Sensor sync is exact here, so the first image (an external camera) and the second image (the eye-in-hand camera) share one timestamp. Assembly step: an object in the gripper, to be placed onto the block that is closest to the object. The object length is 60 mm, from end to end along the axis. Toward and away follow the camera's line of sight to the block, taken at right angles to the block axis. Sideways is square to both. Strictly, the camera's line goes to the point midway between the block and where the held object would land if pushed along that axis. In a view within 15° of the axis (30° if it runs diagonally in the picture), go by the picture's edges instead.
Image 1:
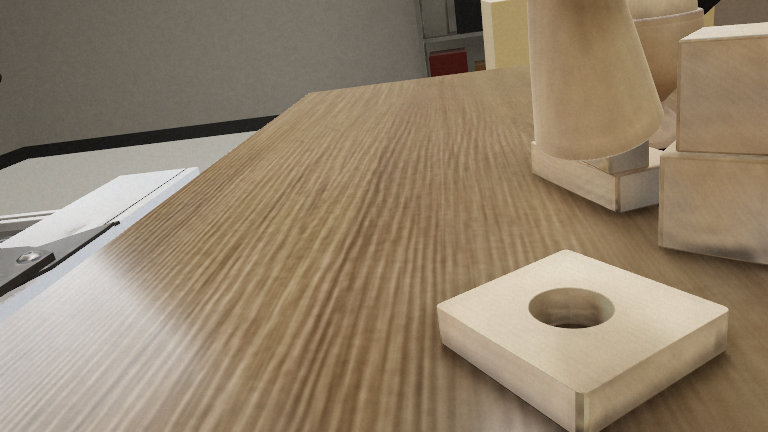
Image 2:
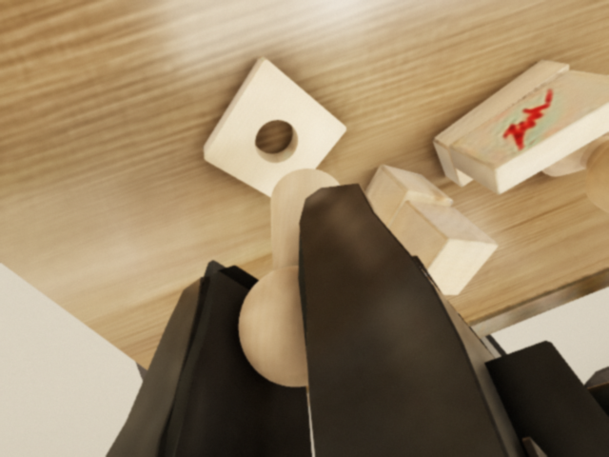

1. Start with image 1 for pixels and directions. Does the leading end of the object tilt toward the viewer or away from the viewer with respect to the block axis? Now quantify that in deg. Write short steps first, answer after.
If it were straight, the object would be seen about 77° from end-on
It's seen about 60° from end-on
Its rear end leans 77 - 60 = 17° toward the viewer, so its leading end points away from the viewer
Final answer: Away, 17 degrees

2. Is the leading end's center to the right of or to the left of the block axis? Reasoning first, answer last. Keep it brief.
Leading end at [596, 126], block at [572, 306]
Gap along the axis ≈ 39.7 mm
Pushed straight on, it lands at [599, 302]
Its miss has a component of 27.4 px to the right
Scale that way ≈ 4.76 px/mm
Offset = 27.4 / 4.76 = 5.8 mm
Final answer: Right

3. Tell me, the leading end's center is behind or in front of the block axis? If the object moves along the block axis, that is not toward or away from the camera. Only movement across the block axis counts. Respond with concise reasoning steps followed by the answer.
Image 1: leading end at [596, 126], block at [572, 306]
Image 2: leading end at [308, 204], block at [277, 143]
Let g be the gap along the axis, d the offset away from image 1's camera, and s the offset to the right in image 1
s ≈ 5.8 mm
In image 1 it looks 35.6 mm out along the axis: 0.87 g + 0.5 d - 0.01 s = 35.6
In image 2 it looks 0.4 mm across the axis (right is positive): 0.94 d - 0.33 s = 0.4
Solving: g = 39.6 mm, d = 2.5 mm
Final answer: Behind

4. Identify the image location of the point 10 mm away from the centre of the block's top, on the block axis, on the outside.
[571, 266]

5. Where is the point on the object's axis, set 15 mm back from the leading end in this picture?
[583, 57]

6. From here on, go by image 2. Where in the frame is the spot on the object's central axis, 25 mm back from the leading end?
[303, 246]

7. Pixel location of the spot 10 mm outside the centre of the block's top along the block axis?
[281, 152]

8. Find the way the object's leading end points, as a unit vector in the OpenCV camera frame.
[0.05, -0.50, 0.87]

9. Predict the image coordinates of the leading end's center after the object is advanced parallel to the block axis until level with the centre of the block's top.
[283, 155]

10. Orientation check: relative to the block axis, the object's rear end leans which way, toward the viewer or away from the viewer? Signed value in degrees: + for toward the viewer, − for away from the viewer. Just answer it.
14

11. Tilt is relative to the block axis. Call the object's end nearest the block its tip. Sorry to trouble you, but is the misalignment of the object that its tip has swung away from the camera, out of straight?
Yes
